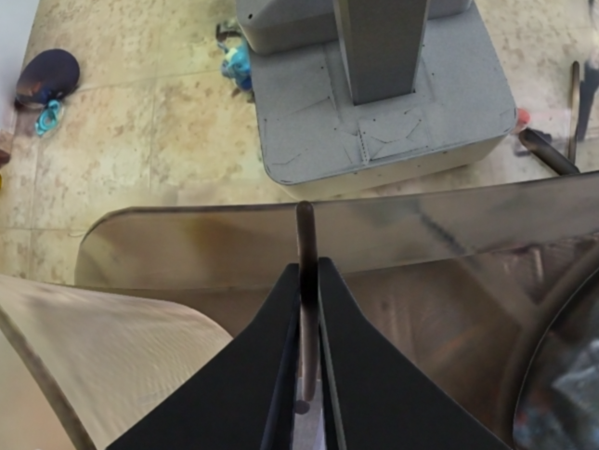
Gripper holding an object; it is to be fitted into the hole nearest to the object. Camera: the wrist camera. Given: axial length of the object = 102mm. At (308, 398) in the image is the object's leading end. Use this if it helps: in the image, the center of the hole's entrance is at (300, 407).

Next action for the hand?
Swing the object's back end 3 degrees left, pivoting on its leading end. Move the object 3.6 mm left and 2.6 mm towards the camera. Then guide it straight in.
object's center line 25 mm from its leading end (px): (308, 369)
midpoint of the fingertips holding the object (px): (309, 277)
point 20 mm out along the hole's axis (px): (296, 384)
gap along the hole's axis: 1.4 mm
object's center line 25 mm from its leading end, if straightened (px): (303, 368)
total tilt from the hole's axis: 4 degrees
